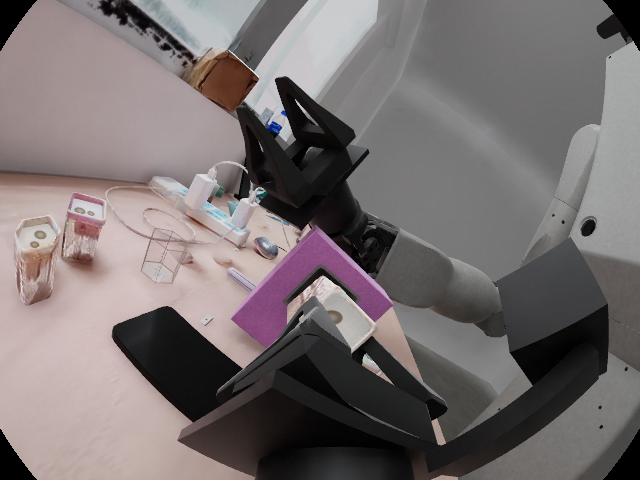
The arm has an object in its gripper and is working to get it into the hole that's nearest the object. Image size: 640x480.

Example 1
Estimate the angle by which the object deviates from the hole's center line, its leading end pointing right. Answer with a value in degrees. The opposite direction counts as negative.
-10
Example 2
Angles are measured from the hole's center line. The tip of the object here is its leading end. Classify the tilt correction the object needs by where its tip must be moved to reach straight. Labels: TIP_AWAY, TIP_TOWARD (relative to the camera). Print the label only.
TIP_TOWARD
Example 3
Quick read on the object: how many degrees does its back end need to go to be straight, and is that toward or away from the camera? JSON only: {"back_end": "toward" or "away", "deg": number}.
{"back_end": "away", "deg": 6}
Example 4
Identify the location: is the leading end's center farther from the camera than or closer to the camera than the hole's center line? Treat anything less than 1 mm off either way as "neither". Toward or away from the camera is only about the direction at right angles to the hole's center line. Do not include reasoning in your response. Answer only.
closer
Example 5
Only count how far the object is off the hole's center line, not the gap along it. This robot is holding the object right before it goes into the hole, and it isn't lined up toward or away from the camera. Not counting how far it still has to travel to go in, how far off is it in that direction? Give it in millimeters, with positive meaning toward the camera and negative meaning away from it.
+7.4 mm
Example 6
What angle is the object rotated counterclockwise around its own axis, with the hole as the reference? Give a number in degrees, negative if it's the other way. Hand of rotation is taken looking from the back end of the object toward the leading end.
-6
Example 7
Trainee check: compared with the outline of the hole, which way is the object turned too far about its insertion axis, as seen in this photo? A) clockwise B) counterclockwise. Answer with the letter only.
A
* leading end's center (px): (320, 305)
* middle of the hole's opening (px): (321, 300)
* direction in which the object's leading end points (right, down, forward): [-0.18, -0.08, 0.98]
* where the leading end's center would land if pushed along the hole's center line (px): (319, 293)
